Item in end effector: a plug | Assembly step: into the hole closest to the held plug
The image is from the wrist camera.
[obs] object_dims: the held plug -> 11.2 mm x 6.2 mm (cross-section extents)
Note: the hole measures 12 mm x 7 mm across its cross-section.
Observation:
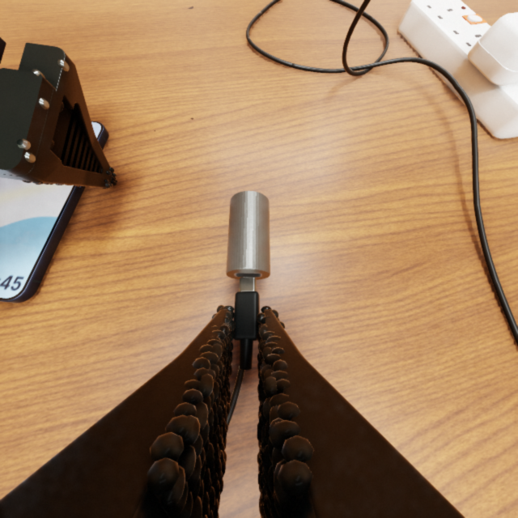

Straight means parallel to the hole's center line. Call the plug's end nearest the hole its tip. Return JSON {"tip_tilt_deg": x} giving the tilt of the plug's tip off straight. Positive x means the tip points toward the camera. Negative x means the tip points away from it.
{"tip_tilt_deg": -4.9}
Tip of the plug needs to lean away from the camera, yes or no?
No
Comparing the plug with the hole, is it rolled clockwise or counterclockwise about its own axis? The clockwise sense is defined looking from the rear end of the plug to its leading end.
counterclockwise
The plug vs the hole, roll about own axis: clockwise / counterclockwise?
counterclockwise
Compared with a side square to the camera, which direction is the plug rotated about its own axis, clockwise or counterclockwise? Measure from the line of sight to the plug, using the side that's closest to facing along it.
counterclockwise
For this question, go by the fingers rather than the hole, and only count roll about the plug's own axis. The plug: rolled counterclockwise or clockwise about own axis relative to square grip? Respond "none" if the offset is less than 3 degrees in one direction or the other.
counterclockwise
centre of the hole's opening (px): [248, 275]
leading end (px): [247, 277]
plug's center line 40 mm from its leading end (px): [245, 369]
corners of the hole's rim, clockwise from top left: [235, 273], [260, 273], [260, 277], [236, 276]
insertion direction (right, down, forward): [0.00, -0.94, 0.33]
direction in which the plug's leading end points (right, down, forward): [0.00, -0.91, 0.41]
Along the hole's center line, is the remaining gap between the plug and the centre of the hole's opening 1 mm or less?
yes
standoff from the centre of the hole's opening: 0.6 mm
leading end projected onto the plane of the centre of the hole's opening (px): [247, 276]
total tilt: 4.9 degrees
